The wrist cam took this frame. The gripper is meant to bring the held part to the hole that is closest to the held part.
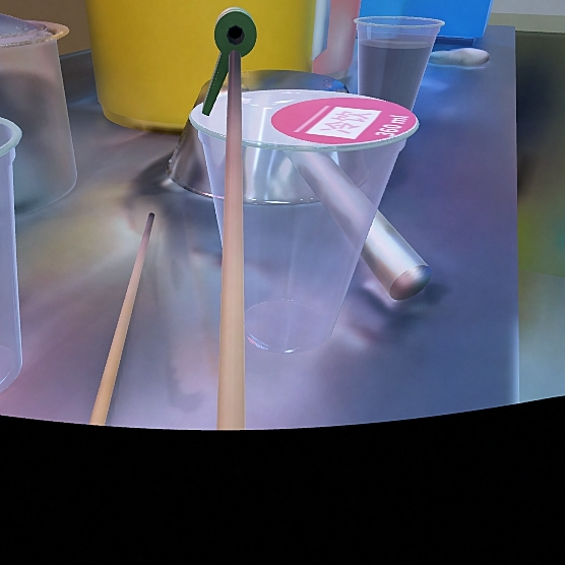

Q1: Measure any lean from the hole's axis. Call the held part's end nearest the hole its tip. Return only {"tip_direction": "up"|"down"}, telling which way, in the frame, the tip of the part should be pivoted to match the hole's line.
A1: {"tip_direction": "down"}

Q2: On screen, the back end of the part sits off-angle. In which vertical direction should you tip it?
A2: Up

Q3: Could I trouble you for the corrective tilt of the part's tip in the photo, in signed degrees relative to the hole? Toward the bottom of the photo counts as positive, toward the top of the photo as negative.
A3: +20°

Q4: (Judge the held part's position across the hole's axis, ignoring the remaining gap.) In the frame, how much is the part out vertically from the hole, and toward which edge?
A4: 6 mm, toward the bottom edge

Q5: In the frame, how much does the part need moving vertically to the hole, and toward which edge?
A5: 6 mm, toward the top edge

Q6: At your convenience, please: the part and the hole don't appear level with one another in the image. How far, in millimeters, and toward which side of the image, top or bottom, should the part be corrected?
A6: Toward the top, 6 mm
